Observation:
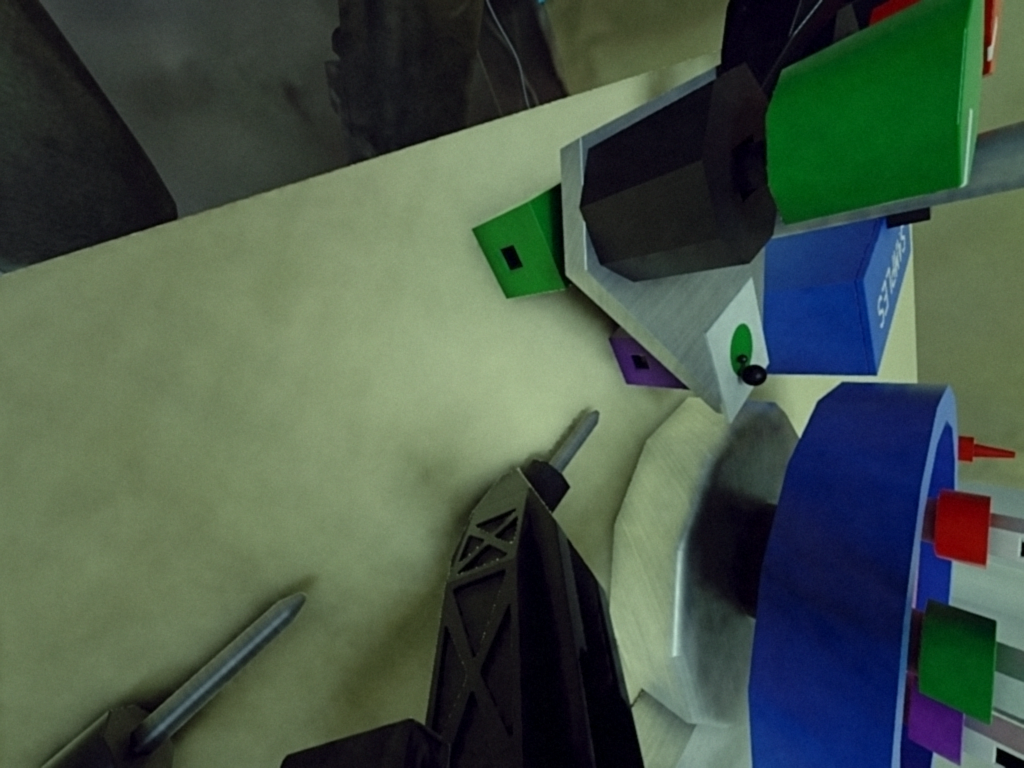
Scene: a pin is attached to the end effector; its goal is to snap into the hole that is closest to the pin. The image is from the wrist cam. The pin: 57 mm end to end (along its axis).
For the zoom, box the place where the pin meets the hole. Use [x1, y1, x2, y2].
[530, 340, 700, 510]
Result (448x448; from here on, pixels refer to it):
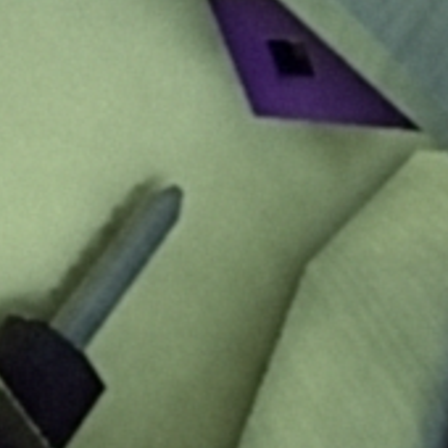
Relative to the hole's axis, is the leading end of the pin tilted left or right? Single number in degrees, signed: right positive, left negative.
-4
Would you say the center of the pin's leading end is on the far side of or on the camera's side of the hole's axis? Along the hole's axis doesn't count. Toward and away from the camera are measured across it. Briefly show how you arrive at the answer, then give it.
Leading end at (178, 188), hole at (288, 60)
Gap along the axis ≈ 25.4 mm
Pushed straight in, it lands at (277, 77)
Its miss has a component of 20.4 px away from the camera
Scale that way ≈ 4.85 px/mm
Offset = 20.4 / 4.85 = 4.2 mm
Answer: Far side
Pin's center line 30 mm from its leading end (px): (50, 360)
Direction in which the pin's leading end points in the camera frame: [0.61, -0.64, 0.47]
